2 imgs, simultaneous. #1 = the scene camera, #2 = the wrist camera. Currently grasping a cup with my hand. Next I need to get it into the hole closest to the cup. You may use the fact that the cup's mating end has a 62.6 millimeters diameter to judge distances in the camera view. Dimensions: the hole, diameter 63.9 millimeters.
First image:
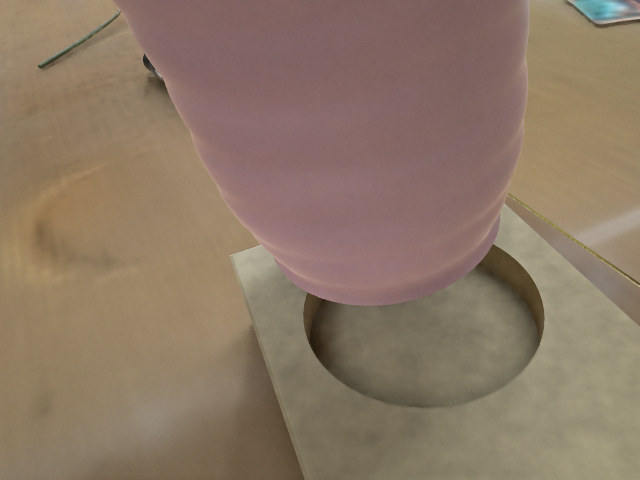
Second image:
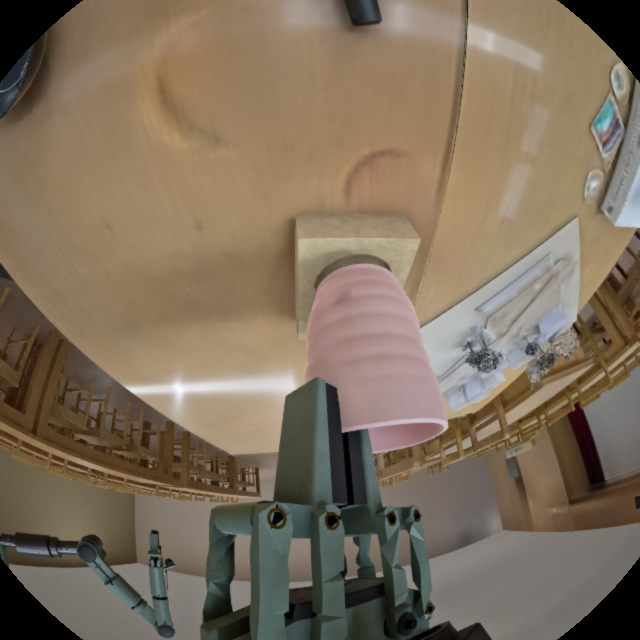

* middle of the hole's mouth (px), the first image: x=418, y=302
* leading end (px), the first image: x=381, y=220
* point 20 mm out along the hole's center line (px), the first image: x=416, y=249
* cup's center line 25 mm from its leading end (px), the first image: x=367, y=142
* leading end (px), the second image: x=357, y=294
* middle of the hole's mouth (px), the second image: x=354, y=285
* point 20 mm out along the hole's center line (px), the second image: x=359, y=304
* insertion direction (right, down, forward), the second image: [-0.13, -0.79, 0.61]
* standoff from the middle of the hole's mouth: 21.1 mm
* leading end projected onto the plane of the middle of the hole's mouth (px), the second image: x=351, y=273
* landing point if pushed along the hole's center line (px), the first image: x=385, y=276
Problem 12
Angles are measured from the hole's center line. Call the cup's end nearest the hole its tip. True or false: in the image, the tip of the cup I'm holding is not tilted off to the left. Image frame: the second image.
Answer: True
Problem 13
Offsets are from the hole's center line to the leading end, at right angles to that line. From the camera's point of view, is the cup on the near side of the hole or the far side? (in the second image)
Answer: The near side.
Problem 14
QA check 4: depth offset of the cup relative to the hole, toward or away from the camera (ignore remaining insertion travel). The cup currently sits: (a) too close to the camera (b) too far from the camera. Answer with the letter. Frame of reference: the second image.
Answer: a
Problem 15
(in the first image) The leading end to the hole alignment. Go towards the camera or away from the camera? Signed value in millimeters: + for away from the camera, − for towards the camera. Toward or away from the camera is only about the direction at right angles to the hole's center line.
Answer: -10.5
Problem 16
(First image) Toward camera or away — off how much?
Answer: 10.5 mm away from the camera.
